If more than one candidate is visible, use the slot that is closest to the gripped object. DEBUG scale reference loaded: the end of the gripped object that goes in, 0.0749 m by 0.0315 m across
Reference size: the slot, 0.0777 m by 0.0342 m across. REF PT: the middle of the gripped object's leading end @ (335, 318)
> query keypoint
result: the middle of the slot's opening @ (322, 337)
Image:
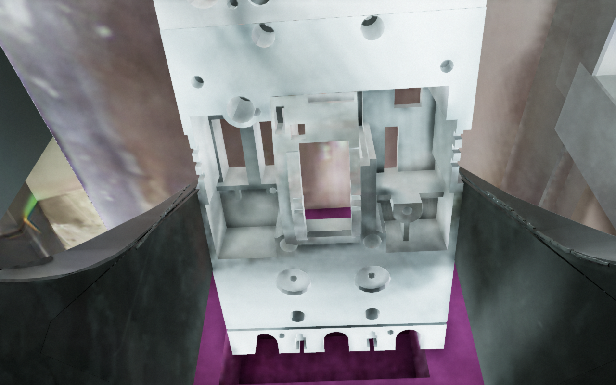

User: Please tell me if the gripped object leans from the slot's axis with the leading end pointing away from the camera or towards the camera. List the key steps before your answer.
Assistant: If it were straight, the gripped object would be seen about 29° from end-on
It's seen about 42° from end-on
Its tail end leans 42 - 29 = 13° away from the camera, so its leading end points towards the camera
=> Towards

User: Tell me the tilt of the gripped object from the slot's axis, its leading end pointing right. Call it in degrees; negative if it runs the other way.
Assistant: -1

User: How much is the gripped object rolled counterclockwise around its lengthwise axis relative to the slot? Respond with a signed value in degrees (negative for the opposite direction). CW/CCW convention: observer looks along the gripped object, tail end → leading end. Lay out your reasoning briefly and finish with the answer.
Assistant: Across its leading end, its midline runs from (239, 321) to (434, 315)
Matched to the slot, that would run from (238, 322) to (434, 314)
So it's rolled about 0°
=> 0

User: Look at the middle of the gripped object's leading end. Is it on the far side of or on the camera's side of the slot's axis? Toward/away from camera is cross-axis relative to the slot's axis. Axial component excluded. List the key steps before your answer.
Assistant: Leading end at (335, 318), slot at (322, 337)
Gap along the axis ≈ 8.9 mm
Pushed straight in, it lands at (336, 330)
Its miss has a component of 6.4 px away from the camera
Scale that way ≈ 2.34 px/mm
Offset = 6.4 / 2.34 = 2.7 mm
=> Far side
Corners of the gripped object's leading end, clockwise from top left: (244, 293), (426, 286), (443, 348), (232, 354)
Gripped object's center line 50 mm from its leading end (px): (329, 211)
